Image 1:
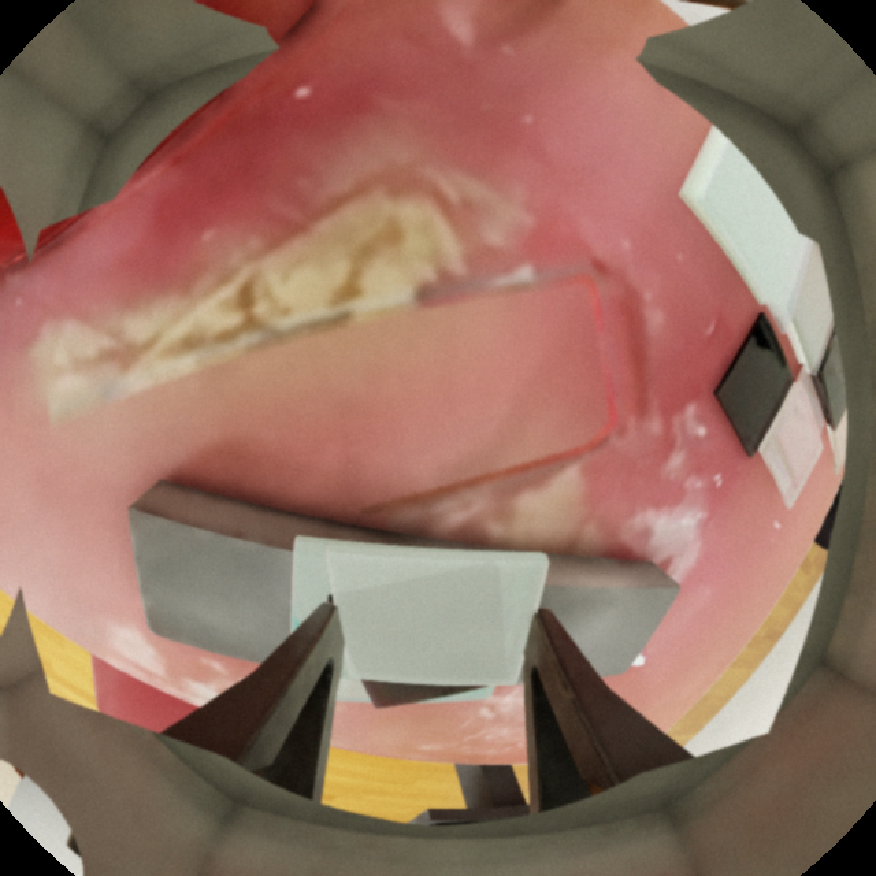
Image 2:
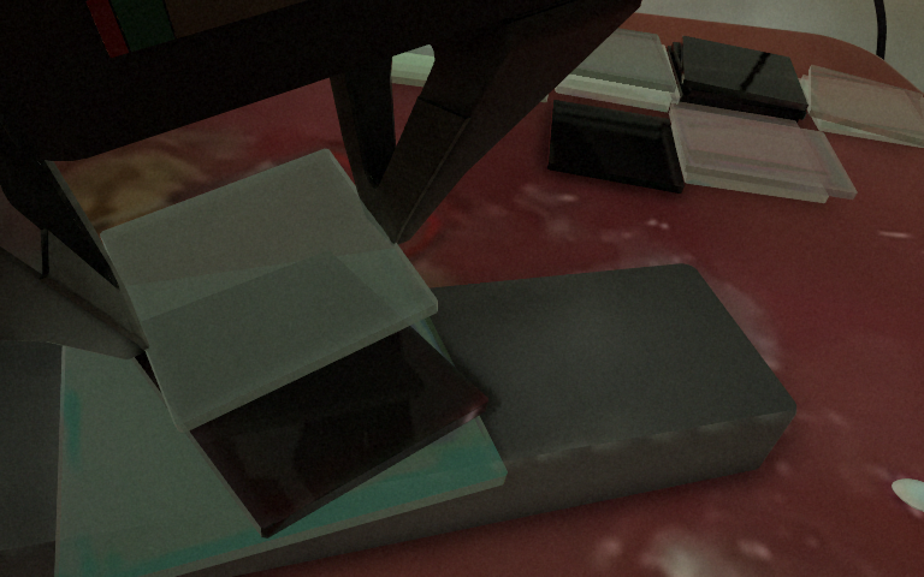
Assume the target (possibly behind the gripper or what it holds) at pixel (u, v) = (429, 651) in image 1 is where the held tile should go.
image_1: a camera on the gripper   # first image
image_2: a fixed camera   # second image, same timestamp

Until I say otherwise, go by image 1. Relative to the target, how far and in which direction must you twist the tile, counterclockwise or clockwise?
Twist it 10° counterclockwise.

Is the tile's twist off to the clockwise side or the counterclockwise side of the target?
clockwise

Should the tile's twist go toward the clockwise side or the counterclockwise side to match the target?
counterclockwise

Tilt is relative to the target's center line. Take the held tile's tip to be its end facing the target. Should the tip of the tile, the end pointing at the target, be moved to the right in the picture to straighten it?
No

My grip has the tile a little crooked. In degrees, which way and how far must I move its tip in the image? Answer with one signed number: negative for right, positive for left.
13°

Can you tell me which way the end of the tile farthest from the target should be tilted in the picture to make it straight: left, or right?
Right

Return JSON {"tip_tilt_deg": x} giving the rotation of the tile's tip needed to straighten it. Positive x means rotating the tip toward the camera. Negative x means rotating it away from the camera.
{"tip_tilt_deg": -3}

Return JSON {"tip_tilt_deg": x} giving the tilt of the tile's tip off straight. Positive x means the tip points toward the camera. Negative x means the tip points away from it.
{"tip_tilt_deg": 3}

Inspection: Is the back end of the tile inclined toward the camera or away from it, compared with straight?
The back end is inclined 3° away from the camera.

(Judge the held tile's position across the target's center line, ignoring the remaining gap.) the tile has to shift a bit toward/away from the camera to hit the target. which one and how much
away, 18.9 mm

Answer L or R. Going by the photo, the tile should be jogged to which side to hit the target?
L

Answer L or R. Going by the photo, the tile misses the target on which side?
R
